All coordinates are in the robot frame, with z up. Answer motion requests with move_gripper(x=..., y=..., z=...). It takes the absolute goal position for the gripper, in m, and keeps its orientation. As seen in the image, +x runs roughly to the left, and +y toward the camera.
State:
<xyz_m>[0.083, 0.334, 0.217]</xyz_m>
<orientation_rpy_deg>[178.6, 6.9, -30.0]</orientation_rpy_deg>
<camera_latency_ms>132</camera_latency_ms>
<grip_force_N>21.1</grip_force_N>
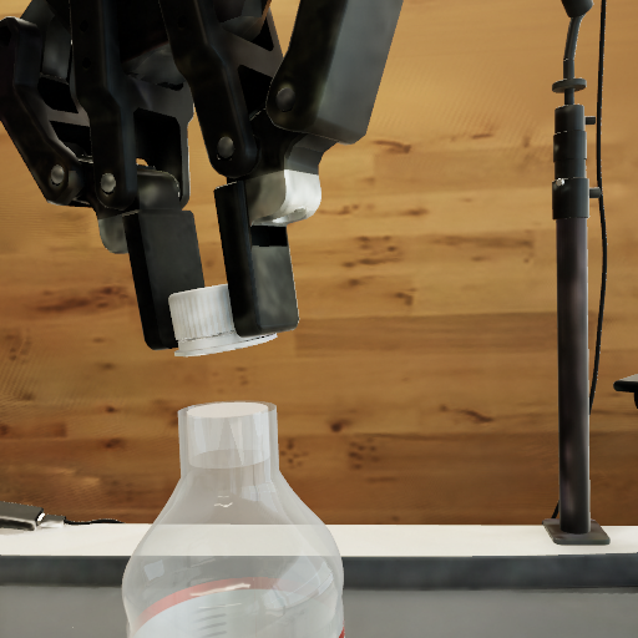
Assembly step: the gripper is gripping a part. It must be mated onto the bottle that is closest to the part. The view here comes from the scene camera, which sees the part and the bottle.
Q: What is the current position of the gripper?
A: [0.083, 0.334, 0.217]
